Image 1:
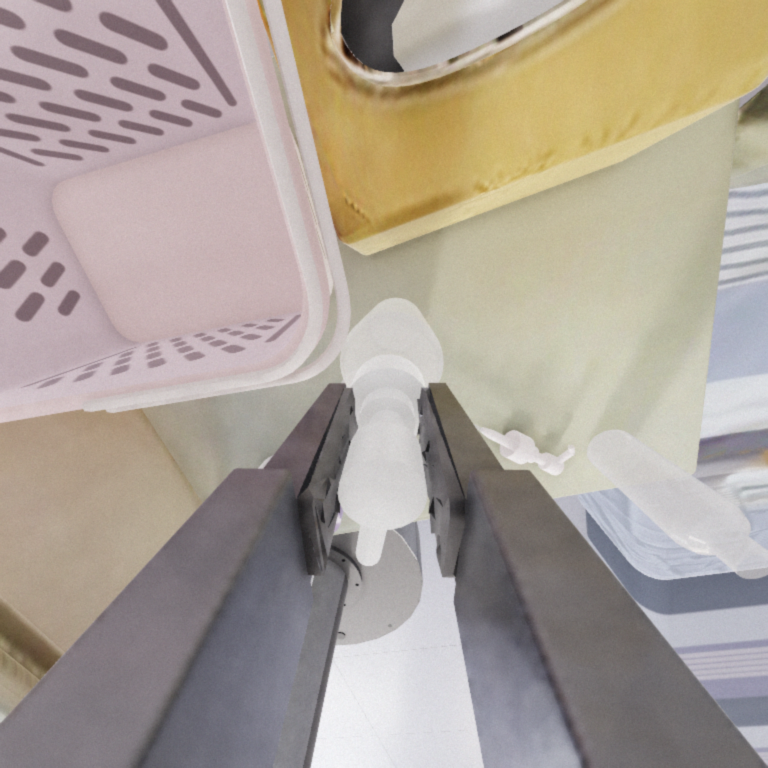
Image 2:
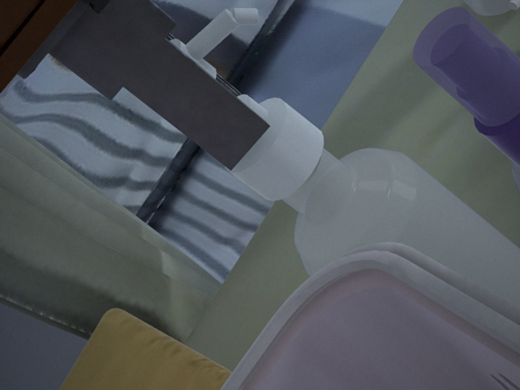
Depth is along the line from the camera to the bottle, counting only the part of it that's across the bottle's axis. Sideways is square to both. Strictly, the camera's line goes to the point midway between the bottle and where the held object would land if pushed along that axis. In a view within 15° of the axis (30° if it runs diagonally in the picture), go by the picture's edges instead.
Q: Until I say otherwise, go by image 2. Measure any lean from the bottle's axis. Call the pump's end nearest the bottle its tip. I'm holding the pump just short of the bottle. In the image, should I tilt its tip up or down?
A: Up

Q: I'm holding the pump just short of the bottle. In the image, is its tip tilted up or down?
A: Down

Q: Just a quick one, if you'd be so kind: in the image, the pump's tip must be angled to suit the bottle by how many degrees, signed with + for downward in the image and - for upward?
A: -2°
